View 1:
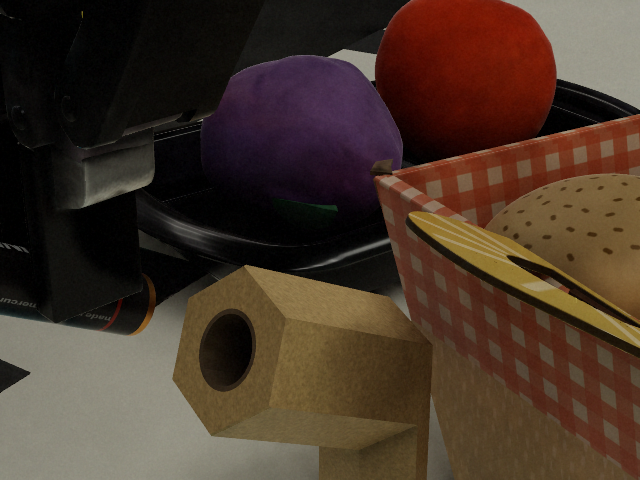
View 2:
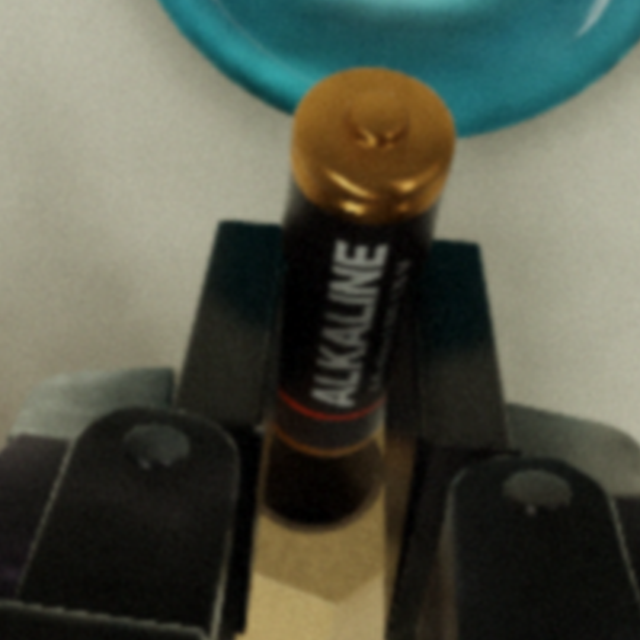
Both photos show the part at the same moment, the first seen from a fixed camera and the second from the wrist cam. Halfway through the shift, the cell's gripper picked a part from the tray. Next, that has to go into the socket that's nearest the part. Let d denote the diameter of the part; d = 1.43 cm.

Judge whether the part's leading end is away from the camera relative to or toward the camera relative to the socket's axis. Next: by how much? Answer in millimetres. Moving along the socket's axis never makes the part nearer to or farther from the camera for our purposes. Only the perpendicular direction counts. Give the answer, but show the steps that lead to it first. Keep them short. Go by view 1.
View 1: leading end at [137, 304], socket at [226, 349]
View 2: leading end at [325, 404], socket at [313, 468]
Let g be the gap along the axis, d the offset away from view 1's camera, and s the offset downward in view 1
s ≈ -6.7 mm
In view 1 it looks 20.9 mm out along the axis: 0.74 g + 0.67 d + 0.01 s = 20.9
In view 2 it looks 0.2 mm across the axis (right is positive): 0.95 d - 0.32 s = 0.2
Solving: g = 30.2 mm, d = -2.0 mm
Answer: Toward, 2.0 mm

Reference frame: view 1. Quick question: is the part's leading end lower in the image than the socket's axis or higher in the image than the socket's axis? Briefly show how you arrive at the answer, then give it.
Leading end at [137, 304], socket at [226, 349]
Gap along the axis ≈ 30.1 mm
Pushed straight in, it lands at [237, 322]
Its miss has a component of 28.4 px up in the image
Scale that way ≈ 4.27 px/mm
Offset = 28.4 / 4.27 = 6.7 mm
Answer: Higher
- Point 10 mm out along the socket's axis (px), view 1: [195, 344]
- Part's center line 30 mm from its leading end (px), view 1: [21, 282]
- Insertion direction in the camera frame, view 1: [0.68, 0.18, 0.71]
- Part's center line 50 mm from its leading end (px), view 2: [377, 113]
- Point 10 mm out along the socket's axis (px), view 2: [318, 433]
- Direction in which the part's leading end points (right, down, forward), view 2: [-0.07, 0.69, 0.72]
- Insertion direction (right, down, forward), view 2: [-0.06, 0.69, 0.72]
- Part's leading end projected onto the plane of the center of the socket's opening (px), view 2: [307, 513]

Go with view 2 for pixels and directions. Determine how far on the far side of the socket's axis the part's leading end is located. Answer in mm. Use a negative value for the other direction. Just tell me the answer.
-7.0

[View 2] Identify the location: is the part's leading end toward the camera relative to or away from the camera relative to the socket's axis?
Toward

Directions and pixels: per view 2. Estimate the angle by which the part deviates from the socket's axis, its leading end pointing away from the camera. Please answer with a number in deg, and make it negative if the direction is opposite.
0
